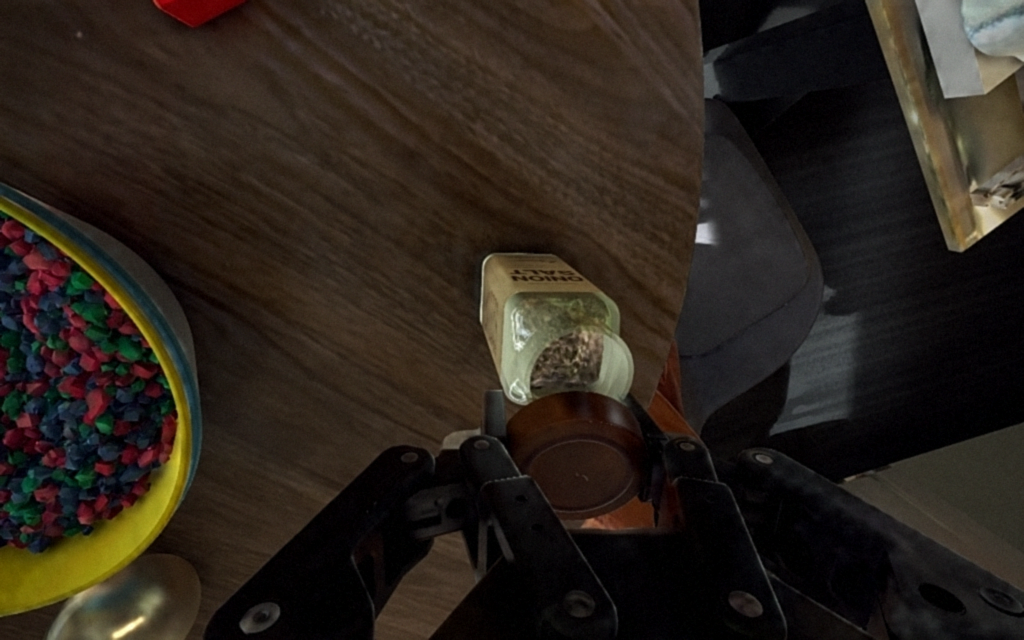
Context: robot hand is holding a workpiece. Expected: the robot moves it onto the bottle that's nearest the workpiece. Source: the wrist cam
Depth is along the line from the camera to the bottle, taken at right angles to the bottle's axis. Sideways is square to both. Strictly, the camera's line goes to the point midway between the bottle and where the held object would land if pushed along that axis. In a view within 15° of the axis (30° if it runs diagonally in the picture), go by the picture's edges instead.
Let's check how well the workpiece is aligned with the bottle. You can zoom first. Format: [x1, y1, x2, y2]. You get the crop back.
[410, 280, 730, 600]
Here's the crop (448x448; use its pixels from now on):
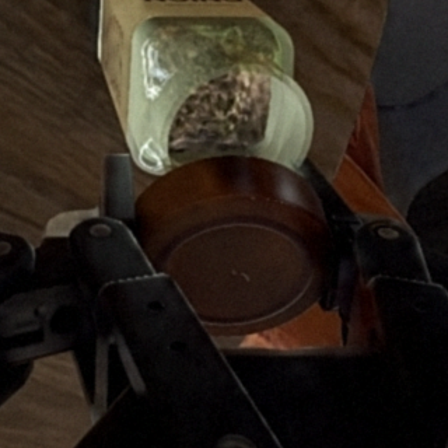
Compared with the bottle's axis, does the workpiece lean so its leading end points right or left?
Right
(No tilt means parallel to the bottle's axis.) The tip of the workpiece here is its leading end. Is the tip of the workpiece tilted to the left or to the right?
The tip is tilted to the right.
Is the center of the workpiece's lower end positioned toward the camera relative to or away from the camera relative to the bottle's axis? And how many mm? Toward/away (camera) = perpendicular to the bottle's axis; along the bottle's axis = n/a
Away, 10.5 mm
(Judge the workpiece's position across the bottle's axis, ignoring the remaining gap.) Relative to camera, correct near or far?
Near
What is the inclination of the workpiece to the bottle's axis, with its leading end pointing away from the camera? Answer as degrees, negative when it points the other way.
-6.3
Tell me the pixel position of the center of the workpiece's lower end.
(224, 230)
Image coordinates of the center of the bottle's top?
(237, 138)
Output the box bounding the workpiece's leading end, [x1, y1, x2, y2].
[126, 154, 323, 294]
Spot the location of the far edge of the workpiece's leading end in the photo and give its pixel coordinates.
(262, 286)
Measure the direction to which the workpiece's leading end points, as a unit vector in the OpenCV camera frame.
[-0.04, -0.53, 0.85]
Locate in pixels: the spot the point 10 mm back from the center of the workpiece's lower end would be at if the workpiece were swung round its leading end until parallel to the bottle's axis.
(238, 258)
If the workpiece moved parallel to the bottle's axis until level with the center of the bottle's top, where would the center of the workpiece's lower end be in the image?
(208, 197)
